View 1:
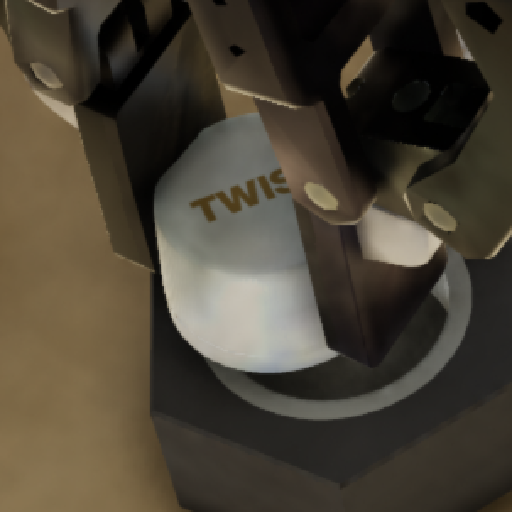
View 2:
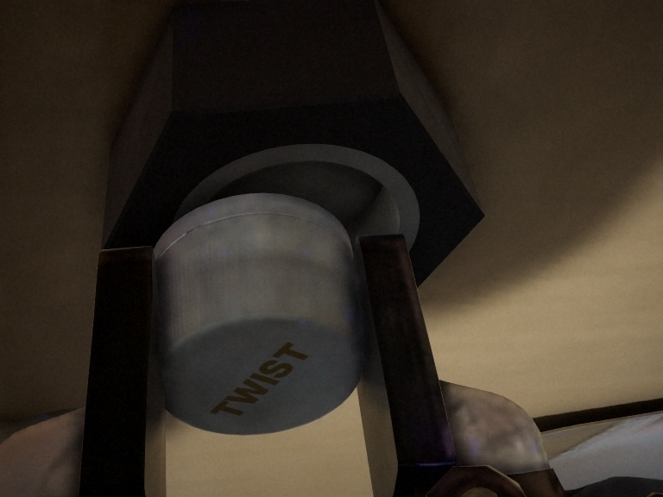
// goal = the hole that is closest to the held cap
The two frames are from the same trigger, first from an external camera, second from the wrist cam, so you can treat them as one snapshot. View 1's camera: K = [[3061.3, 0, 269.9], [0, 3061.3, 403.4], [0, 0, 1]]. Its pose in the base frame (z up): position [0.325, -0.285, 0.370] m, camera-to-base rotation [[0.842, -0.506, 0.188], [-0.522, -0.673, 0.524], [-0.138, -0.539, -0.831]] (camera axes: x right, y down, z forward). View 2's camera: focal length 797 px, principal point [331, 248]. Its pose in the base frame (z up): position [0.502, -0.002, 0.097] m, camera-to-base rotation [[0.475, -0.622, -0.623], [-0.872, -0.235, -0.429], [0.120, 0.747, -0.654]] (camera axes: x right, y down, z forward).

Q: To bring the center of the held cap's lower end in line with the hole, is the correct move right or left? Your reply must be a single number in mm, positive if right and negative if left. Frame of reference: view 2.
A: 7.4
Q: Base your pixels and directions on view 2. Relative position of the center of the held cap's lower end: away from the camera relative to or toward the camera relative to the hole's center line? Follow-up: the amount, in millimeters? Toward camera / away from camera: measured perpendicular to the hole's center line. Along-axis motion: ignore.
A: away, 1.8 mm
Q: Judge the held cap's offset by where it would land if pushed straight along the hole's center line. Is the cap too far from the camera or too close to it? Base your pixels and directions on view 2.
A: Too far from the camera, by 1.8 mm.
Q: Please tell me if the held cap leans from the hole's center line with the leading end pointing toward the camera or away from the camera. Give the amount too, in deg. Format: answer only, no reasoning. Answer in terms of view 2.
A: away, 2 degrees
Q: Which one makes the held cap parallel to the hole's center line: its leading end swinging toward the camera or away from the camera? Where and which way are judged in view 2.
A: toward
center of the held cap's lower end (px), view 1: [278, 283]
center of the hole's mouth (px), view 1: [332, 305]
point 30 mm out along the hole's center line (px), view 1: [306, 179]
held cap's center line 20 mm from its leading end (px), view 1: [262, 197]
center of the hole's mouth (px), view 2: [296, 237]
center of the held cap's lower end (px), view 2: [252, 266]
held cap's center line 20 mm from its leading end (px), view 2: [260, 372]
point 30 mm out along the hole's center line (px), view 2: [316, 402]
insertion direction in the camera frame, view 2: [-0.12, -0.75, 0.65]
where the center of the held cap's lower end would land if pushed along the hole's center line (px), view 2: [250, 249]
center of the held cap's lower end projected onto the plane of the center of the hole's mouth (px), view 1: [281, 298]
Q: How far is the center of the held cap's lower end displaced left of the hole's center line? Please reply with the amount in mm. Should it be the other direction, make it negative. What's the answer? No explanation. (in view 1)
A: 6.9
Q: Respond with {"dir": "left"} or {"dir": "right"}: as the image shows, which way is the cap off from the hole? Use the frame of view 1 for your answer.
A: {"dir": "left"}
